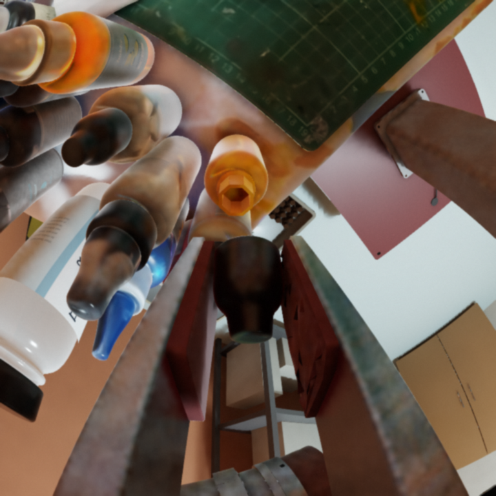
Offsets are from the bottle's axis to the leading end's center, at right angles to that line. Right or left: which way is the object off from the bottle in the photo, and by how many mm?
Right, 3.2 mm

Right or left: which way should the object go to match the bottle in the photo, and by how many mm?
Left, 3.2 mm

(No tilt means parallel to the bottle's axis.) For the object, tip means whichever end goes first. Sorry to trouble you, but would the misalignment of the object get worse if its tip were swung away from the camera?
No

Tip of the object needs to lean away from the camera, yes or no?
Yes

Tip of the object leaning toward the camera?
Yes

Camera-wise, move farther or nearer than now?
Nearer
